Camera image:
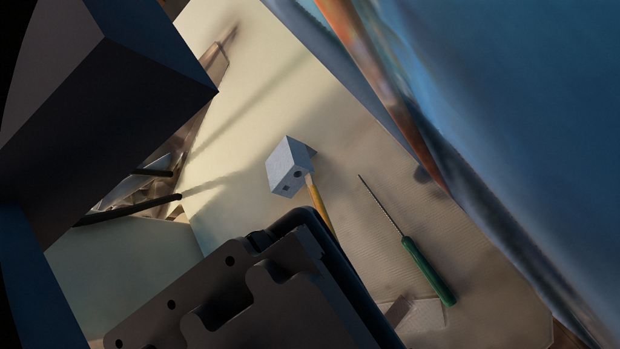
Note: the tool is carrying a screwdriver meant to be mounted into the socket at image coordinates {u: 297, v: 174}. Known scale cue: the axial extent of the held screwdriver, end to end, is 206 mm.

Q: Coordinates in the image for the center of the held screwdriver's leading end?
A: (307,174)
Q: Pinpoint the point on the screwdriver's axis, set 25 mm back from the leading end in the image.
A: (316,196)
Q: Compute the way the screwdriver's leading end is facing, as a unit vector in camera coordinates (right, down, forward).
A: [-0.29, -0.65, 0.70]
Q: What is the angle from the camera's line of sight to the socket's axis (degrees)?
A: 45
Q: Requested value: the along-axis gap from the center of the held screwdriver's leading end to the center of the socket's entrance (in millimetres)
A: 2.1
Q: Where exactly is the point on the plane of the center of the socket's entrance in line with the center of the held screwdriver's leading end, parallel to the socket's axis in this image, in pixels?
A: (306,172)
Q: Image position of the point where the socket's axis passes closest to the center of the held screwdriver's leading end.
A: (298,175)
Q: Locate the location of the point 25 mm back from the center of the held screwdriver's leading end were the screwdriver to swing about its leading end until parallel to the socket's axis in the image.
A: (314,197)
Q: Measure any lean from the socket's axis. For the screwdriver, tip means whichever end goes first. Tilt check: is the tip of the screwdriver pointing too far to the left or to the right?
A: left
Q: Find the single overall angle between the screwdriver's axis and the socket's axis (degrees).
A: 4
